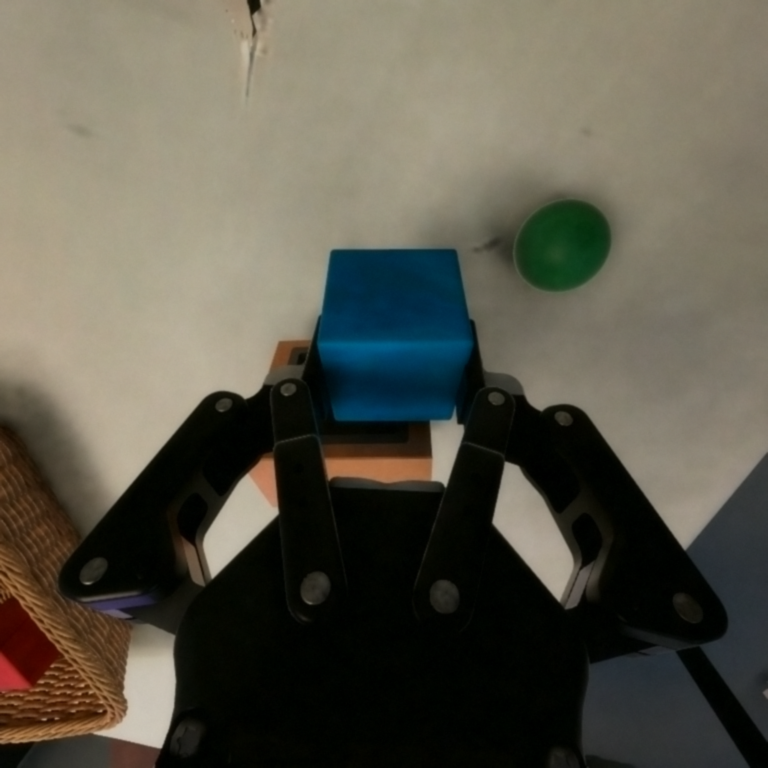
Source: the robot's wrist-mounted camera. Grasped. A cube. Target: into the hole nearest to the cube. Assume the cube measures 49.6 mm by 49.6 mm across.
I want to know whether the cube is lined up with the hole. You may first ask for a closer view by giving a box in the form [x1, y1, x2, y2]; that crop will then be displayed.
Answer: [240, 130, 640, 530]
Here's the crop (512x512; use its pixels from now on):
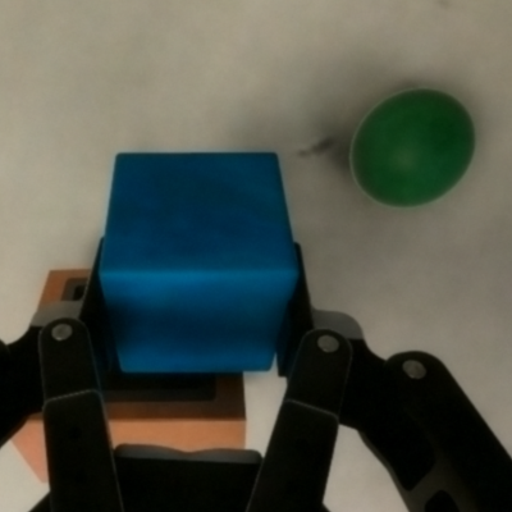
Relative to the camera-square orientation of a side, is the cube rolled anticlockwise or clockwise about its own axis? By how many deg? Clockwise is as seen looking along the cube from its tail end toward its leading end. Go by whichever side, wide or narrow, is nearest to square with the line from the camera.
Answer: 2° anticlockwise
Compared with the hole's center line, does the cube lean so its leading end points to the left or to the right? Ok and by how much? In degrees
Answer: 3° left
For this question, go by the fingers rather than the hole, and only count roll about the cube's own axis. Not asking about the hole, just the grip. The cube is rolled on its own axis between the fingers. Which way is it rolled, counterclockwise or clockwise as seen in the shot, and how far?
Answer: Counterclockwise, 3°
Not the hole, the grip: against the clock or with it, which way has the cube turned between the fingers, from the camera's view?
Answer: against
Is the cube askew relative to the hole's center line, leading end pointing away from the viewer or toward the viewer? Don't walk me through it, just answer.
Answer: Away
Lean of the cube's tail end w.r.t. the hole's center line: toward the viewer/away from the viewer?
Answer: Toward
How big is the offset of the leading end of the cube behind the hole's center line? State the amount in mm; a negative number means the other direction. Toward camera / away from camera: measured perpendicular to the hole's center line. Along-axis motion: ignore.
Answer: -4
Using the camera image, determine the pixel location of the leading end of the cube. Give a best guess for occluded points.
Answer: [195, 313]
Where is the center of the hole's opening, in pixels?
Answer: [131, 331]
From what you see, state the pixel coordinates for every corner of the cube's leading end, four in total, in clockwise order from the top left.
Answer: [131, 262], [257, 262], [271, 373], [121, 373]
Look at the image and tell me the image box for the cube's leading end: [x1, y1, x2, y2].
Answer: [121, 262, 271, 373]
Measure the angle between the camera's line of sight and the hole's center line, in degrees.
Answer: 42
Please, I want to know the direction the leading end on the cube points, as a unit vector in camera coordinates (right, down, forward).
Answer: [0.01, 0.57, 0.82]
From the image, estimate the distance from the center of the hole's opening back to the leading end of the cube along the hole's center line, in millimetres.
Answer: 9
